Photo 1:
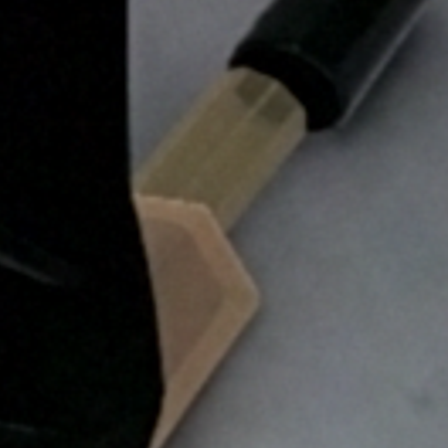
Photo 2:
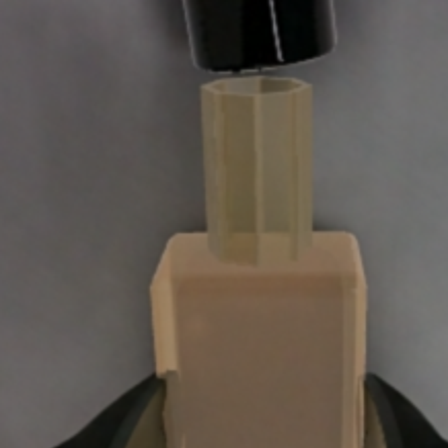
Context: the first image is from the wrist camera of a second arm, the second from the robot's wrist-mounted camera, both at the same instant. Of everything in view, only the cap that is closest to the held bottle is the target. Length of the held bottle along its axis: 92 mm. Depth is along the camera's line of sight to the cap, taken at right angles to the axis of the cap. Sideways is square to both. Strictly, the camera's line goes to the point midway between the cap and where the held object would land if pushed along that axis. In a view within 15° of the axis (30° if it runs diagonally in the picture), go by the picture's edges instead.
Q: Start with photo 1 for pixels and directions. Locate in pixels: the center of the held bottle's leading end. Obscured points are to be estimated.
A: (262, 104)
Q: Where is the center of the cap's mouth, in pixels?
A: (285, 89)
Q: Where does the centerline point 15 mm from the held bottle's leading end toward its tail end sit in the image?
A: (204, 173)
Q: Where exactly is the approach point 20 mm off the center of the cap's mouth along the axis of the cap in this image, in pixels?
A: (221, 183)
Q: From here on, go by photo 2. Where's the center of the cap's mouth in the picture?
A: (266, 59)
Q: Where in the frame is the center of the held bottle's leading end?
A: (256, 85)
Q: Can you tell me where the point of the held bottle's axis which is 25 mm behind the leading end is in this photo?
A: (260, 240)
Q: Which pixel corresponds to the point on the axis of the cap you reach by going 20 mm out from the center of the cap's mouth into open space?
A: (283, 185)
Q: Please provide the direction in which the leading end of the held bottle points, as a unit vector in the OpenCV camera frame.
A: [-0.01, -0.94, -0.35]
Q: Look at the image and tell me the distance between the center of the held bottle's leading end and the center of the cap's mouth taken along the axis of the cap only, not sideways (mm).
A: 3.7
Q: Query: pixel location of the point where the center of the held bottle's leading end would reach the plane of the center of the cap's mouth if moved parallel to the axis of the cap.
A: (252, 61)
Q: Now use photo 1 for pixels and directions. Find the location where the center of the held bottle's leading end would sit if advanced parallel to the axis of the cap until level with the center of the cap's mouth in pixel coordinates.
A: (274, 87)
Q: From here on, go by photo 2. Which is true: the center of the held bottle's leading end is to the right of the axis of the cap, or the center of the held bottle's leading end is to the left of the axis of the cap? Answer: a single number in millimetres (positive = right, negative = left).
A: -2.0
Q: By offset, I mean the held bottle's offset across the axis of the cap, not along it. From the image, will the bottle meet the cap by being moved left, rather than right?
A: No
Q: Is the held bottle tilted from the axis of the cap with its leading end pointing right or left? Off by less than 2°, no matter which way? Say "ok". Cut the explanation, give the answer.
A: right
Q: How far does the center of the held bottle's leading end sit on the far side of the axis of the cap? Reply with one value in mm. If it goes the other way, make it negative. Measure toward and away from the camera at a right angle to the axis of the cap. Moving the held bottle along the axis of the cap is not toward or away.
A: -0.3
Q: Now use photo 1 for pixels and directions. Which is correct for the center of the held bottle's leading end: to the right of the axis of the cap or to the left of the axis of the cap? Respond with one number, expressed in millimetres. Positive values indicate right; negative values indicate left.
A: -1.7
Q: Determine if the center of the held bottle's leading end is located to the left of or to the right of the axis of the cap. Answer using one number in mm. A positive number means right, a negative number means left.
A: -1.7
